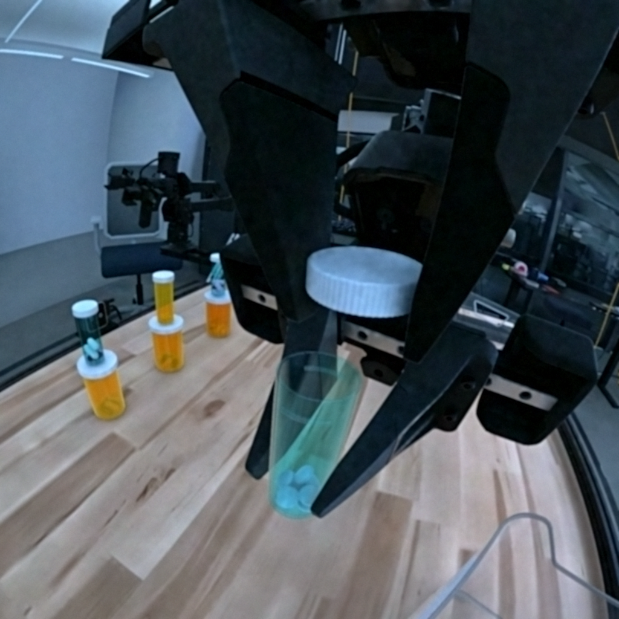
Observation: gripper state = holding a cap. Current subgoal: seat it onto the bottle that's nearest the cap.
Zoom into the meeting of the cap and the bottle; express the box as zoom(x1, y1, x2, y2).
zoom(260, 240, 520, 500)
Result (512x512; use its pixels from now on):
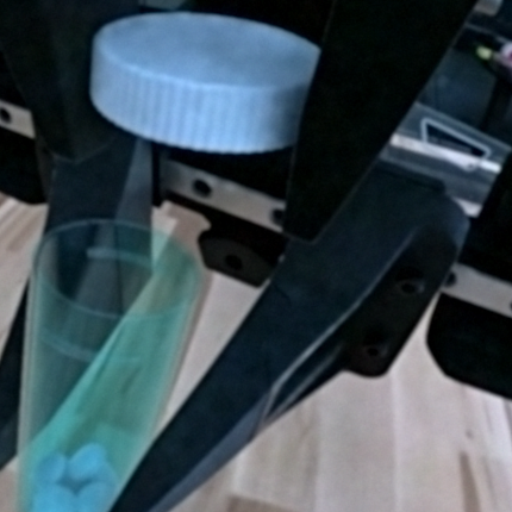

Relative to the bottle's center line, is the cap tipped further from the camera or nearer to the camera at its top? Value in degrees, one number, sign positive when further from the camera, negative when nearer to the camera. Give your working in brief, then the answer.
Bottom at [207, 99]
10 mm back along its center line: [216, 13]
If it were straight, that would be at [224, 13]
The difference has a component of 1.2 px nearer to the camera
At about 1.56 px/mm, that's 1.2 / 1.56 = 0.8 mm
Its top leans asin(0.8 / 10) = 5° that way, so its bottom points further from the camera
Answer: -5

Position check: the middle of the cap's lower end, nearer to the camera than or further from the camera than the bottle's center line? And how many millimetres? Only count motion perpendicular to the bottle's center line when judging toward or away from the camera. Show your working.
Bottom at [207, 99], bottle at [117, 262]
Gap along the axis ≈ 24.8 mm
Pushed straight on, it lands at [166, 276]
Its miss has a component of 3.7 px nearer to the camera
Scale that way ≈ 4.31 px/mm
Offset = 3.7 / 4.31 = 0.9 mm
Answer: nearer, 0.9 mm

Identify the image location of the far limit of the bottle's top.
[129, 220]

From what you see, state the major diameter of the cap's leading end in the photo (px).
232 px

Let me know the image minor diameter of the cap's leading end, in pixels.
90 px

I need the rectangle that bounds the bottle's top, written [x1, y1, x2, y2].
[31, 217, 202, 318]

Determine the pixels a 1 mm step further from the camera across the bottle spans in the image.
4.3

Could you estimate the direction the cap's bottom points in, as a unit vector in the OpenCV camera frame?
[-0.04, 0.89, 0.45]
